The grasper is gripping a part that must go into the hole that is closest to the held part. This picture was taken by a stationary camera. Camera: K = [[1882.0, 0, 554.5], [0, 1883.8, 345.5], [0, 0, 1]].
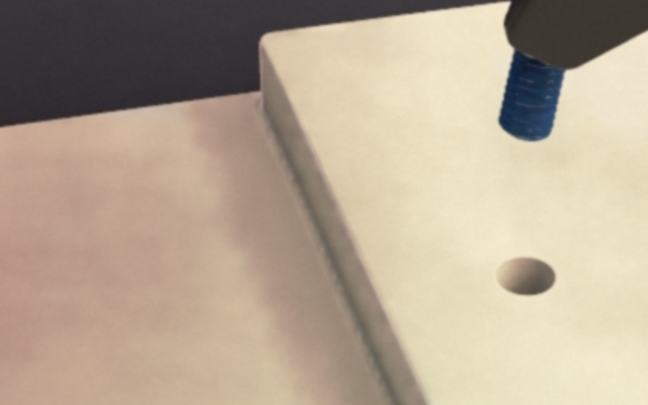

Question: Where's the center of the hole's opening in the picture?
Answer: [525, 275]
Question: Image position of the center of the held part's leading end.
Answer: [524, 126]
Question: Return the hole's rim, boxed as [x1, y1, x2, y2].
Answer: [495, 256, 554, 294]
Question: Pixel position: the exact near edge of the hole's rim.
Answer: [523, 294]
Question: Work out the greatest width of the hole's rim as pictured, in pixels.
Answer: 59
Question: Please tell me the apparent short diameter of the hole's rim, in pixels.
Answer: 37
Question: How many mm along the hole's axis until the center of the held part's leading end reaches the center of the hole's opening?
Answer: 28 mm
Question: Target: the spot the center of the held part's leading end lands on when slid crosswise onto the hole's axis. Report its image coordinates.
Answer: [536, 126]
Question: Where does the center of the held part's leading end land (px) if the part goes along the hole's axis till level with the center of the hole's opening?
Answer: [513, 275]
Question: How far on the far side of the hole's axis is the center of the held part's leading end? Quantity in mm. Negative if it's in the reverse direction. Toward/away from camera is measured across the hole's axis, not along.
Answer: 0
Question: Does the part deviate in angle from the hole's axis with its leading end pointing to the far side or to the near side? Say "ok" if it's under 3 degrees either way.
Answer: ok
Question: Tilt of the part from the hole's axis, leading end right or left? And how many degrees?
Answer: 8 degrees left
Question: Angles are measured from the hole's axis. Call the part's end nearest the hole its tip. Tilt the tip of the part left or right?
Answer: Right
